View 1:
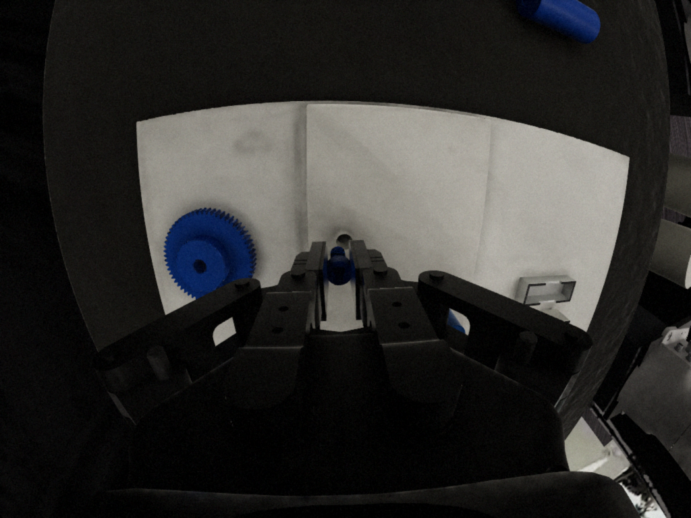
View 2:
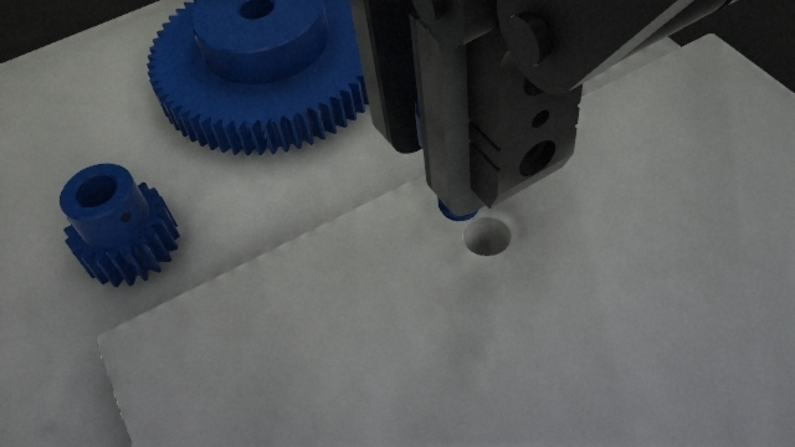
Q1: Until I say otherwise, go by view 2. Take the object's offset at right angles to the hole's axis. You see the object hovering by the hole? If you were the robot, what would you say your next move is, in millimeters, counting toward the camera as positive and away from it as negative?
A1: +2 mm

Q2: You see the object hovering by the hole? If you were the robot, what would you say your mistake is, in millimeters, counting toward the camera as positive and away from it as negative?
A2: -2 mm

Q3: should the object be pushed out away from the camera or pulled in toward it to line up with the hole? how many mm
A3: pulled in toward the camera, 2 mm

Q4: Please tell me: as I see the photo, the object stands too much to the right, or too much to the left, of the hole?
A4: Too much to the left

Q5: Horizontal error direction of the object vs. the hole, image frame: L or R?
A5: L
